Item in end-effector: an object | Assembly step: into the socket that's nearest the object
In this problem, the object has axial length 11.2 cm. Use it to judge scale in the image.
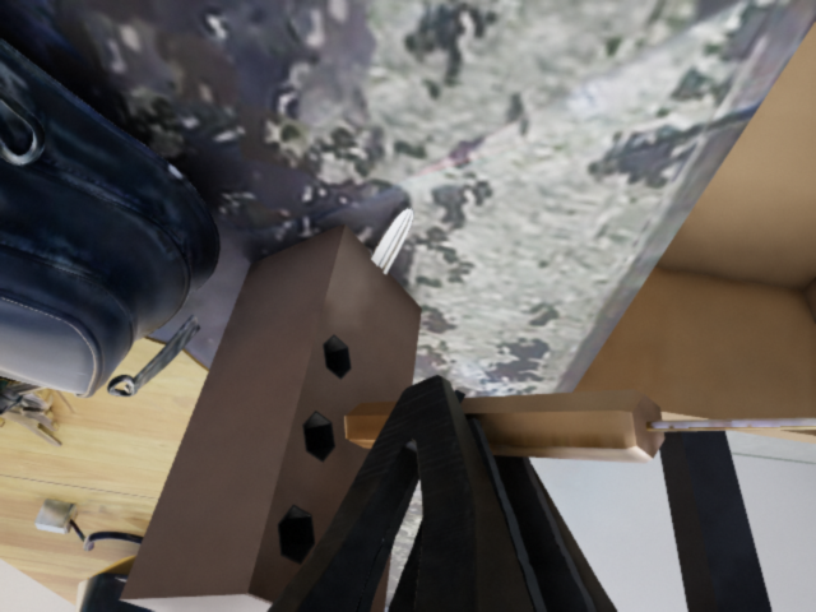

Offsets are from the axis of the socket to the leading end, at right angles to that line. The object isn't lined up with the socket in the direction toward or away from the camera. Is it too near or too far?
Too far
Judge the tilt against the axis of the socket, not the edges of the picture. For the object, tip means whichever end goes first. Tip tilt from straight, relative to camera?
20.7° away from the camera.
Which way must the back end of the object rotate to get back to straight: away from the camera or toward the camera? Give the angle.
Away from the camera, 20.7°
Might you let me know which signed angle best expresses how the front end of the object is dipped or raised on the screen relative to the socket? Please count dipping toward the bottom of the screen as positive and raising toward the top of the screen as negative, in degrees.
-6.7°
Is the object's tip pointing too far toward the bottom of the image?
No
